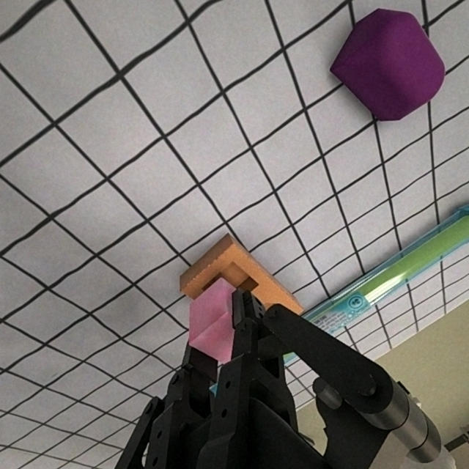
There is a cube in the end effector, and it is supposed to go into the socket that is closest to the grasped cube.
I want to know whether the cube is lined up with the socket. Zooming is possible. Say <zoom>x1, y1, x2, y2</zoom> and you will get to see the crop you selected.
<zoom>130, 230, 270, 370</zoom>
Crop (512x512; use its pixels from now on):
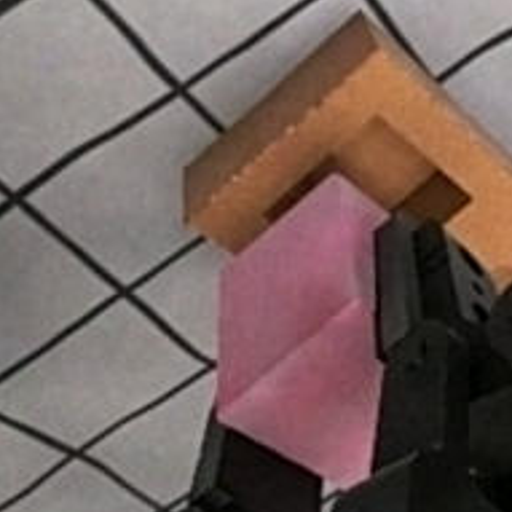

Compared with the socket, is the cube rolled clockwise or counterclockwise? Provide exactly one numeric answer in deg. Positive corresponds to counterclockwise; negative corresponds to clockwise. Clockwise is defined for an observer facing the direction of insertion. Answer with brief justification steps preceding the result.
Across its leading end, its midline runs from (276, 310) to (392, 214)
Matched to the socket, that would run from (276, 310) to (393, 215)
So it's rolled about 1° counterclockwise
=> +1

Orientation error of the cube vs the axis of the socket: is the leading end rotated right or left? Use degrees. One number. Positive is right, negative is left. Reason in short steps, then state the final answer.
Leading end at (333, 263)
30 mm back along its center line: (355, 384)
If it were straight, that would be at (363, 383)
The difference has a component of 7.6 px left
At about 5.75 px/mm, that's 7.6 / 5.75 = 1.3 mm
Its tail end leans asin(1.3 / 30) = 2° that way, so its leading end points right
=> +2

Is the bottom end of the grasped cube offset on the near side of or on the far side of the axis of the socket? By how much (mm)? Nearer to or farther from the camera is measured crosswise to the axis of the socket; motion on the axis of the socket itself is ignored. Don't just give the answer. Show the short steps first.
Leading end at (333, 263), socket at (370, 206)
Gap along the axis ≈ 17.1 mm
Pushed straight in, it lands at (321, 211)
Its miss has a component of 11.0 px to the near side
Scale that way ≈ 3.37 px/mm
Offset = 11.0 / 3.37 = 3.3 mm
=> near side, 3.3 mm

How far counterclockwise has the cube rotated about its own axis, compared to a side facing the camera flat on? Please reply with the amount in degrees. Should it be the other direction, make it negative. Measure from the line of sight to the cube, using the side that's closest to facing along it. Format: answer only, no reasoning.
+35

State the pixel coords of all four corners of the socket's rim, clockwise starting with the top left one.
(259, 214), (376, 112), (475, 199), (366, 290)

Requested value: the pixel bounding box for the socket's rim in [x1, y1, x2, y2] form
[259, 112, 475, 290]

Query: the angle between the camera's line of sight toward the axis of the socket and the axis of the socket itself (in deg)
41°

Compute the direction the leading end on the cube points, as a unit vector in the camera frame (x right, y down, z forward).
[-0.18, -0.43, 0.89]

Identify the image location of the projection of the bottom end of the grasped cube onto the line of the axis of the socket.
(388, 258)

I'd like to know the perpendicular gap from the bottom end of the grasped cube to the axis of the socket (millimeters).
11.7 mm
